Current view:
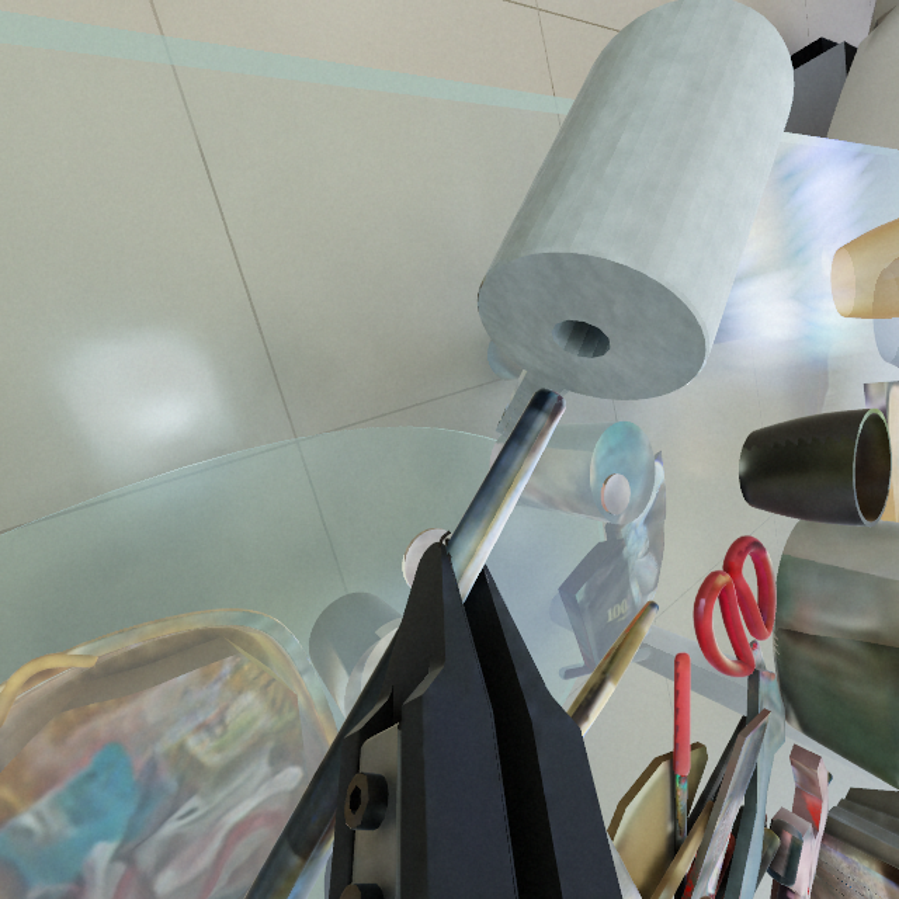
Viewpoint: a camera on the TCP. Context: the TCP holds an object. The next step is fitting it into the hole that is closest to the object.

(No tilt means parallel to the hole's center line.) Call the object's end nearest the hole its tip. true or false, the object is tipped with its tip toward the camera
true
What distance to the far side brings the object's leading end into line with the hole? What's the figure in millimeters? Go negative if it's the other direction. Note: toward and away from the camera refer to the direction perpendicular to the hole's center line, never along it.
-5.1
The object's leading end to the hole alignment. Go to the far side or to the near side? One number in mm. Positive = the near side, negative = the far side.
5.1
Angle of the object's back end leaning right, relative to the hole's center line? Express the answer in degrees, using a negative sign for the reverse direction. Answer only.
-5.8
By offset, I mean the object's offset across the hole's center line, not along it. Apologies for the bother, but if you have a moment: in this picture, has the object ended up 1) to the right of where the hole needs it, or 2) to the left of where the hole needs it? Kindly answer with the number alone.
2
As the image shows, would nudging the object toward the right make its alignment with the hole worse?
No
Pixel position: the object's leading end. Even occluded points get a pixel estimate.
(554, 392)
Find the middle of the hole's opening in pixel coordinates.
(580, 339)
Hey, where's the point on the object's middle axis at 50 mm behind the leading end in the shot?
(436, 605)
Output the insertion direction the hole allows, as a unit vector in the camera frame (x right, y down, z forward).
[0.42, -0.88, 0.24]
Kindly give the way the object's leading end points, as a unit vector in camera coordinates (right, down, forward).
[0.48, -0.88, -0.04]
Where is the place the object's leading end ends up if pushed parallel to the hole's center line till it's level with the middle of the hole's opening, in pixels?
(571, 351)
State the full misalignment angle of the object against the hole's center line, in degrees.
16.7°
